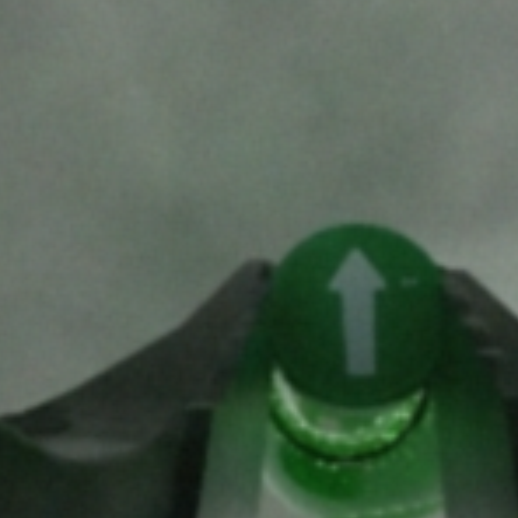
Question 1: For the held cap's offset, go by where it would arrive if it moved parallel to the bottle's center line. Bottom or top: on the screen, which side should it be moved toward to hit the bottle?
bottom
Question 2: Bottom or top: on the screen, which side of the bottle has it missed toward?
top
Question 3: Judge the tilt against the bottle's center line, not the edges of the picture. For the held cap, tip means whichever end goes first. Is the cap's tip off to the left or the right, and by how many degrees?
The left, 6°
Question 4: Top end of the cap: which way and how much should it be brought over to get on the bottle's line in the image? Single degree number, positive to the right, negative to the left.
-6°
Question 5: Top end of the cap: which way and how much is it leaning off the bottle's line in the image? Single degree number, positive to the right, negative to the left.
6°
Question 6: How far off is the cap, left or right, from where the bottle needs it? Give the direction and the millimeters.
3.0 mm right
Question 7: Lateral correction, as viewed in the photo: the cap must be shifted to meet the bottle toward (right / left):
Left
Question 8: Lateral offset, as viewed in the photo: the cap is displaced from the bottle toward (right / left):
Right
